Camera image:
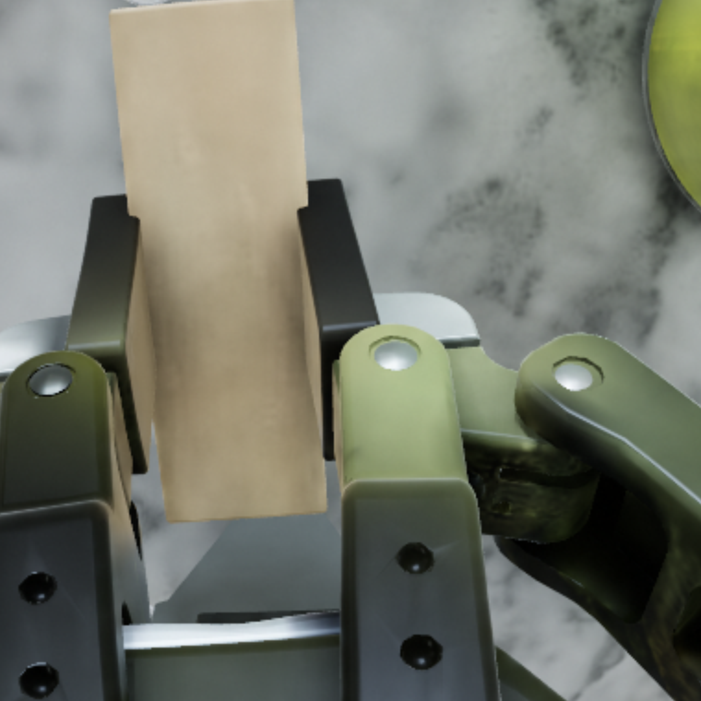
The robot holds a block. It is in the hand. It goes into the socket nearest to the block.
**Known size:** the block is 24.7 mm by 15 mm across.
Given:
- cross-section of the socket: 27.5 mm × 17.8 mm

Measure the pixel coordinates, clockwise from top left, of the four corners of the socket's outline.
(197, 612), (351, 608), (355, 664), (187, 668)
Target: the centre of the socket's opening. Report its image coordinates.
(272, 638)
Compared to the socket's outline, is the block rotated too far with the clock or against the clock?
against
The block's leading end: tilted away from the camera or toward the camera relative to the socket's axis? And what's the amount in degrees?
away, 2.9 degrees
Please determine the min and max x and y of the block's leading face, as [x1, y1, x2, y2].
[166, 471, 327, 525]
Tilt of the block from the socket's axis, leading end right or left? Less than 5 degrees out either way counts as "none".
none
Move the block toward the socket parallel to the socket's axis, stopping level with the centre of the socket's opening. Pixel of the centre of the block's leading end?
(257, 640)
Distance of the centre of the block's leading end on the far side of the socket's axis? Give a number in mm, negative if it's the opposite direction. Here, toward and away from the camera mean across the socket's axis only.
-0.4
